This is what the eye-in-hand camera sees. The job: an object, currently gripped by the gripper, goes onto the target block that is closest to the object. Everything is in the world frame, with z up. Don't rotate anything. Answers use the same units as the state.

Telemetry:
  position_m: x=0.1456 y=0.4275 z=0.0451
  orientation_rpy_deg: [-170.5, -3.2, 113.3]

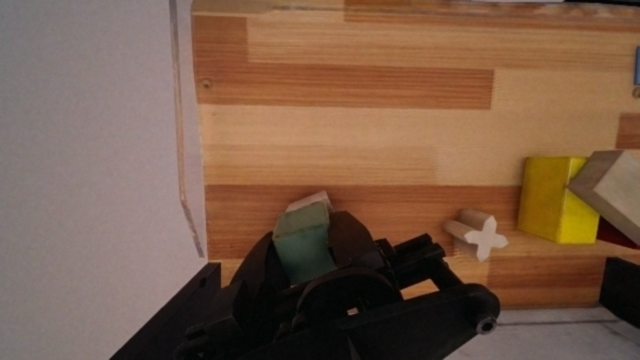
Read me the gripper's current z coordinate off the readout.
0.0451 m
